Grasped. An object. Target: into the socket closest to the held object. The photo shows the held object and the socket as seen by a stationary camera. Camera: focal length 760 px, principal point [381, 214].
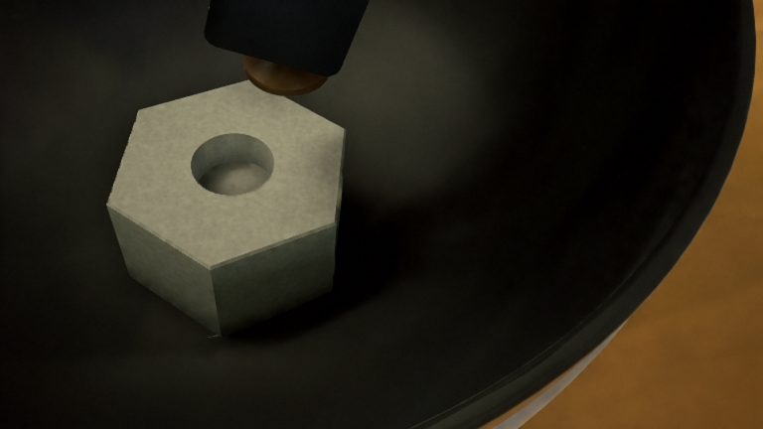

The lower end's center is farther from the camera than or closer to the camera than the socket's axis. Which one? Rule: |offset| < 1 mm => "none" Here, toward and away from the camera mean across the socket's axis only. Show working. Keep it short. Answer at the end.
Lower end at [287, 67], socket at [232, 163]
Gap along the axis ≈ 22.7 mm
Pushed straight in, it lands at [289, 154]
Its miss has a component of 6.3 px farther from the camera
Scale that way ≈ 3.83 px/mm
Offset = 6.3 / 3.83 = 1.6 mm
So: farther
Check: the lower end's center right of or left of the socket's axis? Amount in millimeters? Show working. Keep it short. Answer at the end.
Lower end at [287, 67], socket at [232, 163]
Gap along the axis ≈ 22.7 mm
Pushed straight in, it lands at [289, 154]
Its miss has a component of 56.9 px right
Scale that way ≈ 5.16 px/mm
Offset = 56.9 / 5.16 = 11.0 mm
So: 11.0 mm right
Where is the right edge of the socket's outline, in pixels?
[274, 161]
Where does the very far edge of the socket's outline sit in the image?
[231, 133]
